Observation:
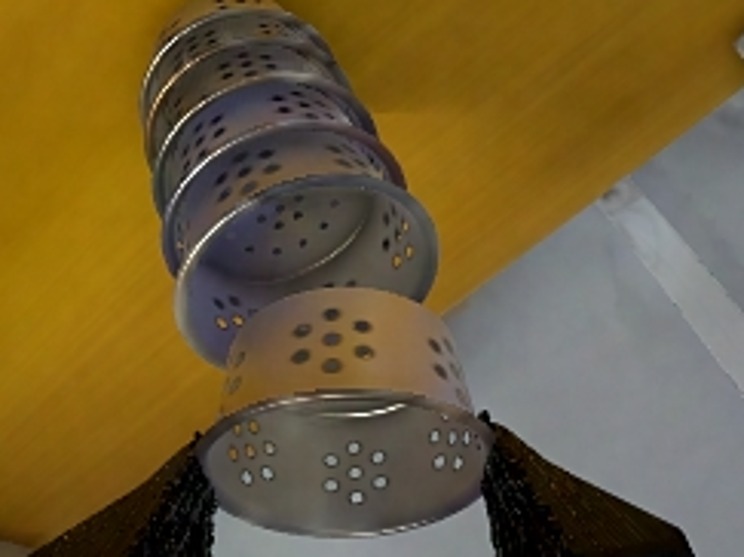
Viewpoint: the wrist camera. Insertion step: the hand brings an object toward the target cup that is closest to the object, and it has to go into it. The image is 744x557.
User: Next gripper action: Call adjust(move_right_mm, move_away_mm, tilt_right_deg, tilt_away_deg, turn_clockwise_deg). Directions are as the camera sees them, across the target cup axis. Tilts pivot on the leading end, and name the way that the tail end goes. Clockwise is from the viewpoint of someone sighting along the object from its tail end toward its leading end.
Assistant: adjust(-1.2, -10.8, 16, 1, 0)
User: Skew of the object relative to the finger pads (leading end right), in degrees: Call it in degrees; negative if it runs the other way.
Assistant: +0.8
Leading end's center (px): [343, 357]
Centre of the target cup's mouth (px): [312, 289]
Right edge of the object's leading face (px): [454, 339]
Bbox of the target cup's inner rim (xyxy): [187, 187, 429, 372]
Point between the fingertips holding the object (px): [345, 449]
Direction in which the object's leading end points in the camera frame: [-0.07, -0.74, 0.67]
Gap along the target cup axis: 16.8 mm
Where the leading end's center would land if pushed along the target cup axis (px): [325, 312]
